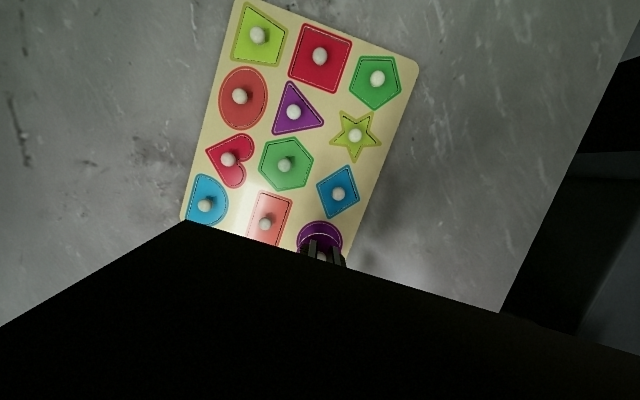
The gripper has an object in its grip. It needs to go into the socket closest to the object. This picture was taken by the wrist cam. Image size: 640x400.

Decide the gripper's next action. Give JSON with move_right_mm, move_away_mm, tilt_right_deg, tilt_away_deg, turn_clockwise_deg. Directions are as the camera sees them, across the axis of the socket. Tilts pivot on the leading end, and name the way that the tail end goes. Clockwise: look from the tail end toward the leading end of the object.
{"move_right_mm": 0.8, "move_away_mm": -2.0, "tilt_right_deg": -2, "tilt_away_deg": 4, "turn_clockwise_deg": 0}
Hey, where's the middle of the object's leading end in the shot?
[318, 255]
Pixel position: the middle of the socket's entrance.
[319, 243]
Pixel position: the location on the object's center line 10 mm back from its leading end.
[319, 258]
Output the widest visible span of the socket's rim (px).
41 px
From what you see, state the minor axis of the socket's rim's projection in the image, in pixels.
39 px
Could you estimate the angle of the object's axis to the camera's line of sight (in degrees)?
19°
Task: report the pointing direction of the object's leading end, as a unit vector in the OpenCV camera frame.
[-0.04, -0.08, 1.00]
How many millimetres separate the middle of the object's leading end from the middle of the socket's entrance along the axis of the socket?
Can't tell exactly at this size: about 22 to 46 mm. A closer look would settle it.
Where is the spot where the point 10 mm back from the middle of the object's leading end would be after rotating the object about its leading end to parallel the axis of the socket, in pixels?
[318, 259]
